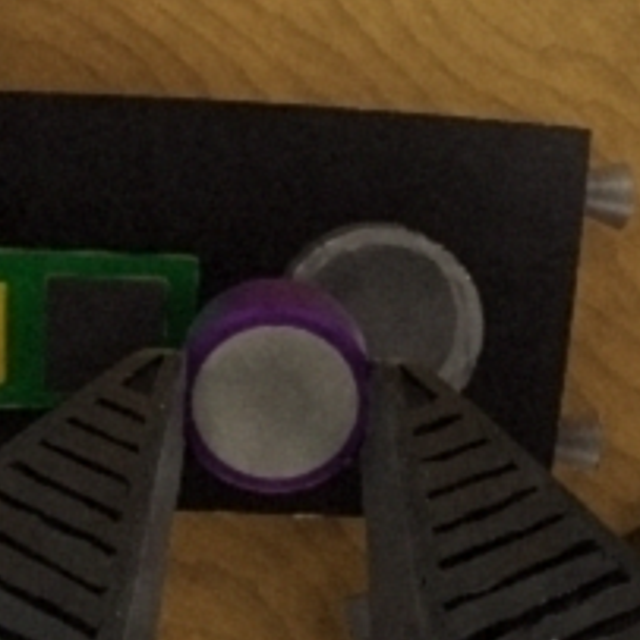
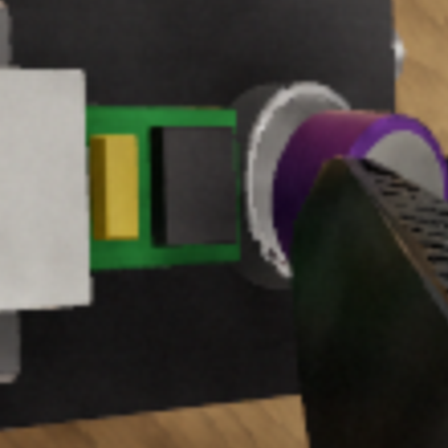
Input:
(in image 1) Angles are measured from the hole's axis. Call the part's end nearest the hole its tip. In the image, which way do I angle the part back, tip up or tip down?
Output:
Tip down
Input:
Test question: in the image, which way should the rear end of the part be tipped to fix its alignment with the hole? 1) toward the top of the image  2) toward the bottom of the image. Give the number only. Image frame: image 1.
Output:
1
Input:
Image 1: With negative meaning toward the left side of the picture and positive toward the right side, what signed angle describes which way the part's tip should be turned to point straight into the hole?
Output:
-3°
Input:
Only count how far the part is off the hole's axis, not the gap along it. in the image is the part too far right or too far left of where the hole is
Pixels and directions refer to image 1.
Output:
too far left
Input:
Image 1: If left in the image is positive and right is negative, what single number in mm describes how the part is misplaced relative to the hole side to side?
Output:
+12.2 mm
